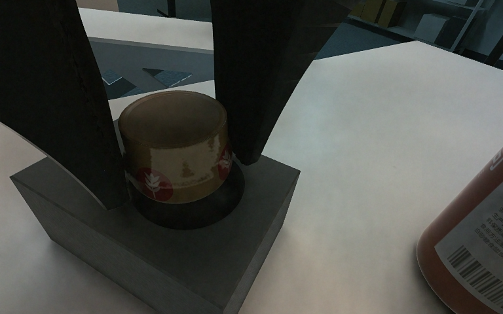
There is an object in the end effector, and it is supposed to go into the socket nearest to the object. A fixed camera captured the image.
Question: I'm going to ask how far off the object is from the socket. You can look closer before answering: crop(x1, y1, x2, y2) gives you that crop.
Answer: crop(0, 30, 270, 300)
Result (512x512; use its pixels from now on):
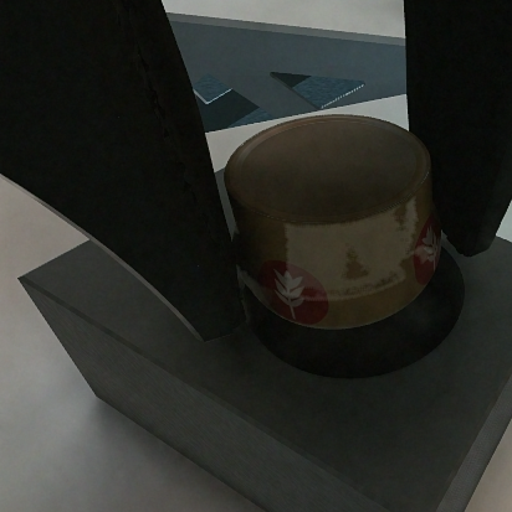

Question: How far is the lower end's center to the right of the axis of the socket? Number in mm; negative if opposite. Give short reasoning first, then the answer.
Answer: Lower end at [345, 255], socket at [358, 285]
Gap along the axis ≈ 3.4 mm
Pushed straight in, it lands at [346, 268]
Its miss has a component of 11.6 px to the left
Scale that way ≈ 5.39 px/mm
Offset = 11.6 / 5.39 = 2.2 mm
Answer: -2.2

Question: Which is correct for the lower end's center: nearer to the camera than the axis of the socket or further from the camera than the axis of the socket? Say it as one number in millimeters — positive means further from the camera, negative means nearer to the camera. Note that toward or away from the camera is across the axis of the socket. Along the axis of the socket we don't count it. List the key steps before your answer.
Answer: Lower end at [345, 255], socket at [358, 285]
Gap along the axis ≈ 3.4 mm
Pushed straight in, it lands at [346, 268]
Its miss has a component of 17.7 px further from the camera
Scale that way ≈ 3.69 px/mm
Offset = 17.7 / 3.69 = 4.8 mm
Answer: 4.8

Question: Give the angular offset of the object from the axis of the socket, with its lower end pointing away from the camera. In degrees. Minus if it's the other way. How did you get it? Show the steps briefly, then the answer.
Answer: Lower end at [345, 255]
20 mm back along its center line: [332, 167]
If it were straight, that would be at [339, 166]
The difference has a component of 0.5 px nearer to the camera
At about 3.34 px/mm, that's 0.5 / 3.34 = 0.1 mm
Its rear end leans asin(0.1 / 20) = 0° that way
Answer: 0

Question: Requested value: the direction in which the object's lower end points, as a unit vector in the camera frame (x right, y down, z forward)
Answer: [-0.07, 0.75, 0.66]

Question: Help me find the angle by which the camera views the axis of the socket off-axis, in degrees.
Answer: 44°

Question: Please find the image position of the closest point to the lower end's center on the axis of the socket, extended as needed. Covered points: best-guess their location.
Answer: [358, 272]

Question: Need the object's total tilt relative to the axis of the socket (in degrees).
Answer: 3°
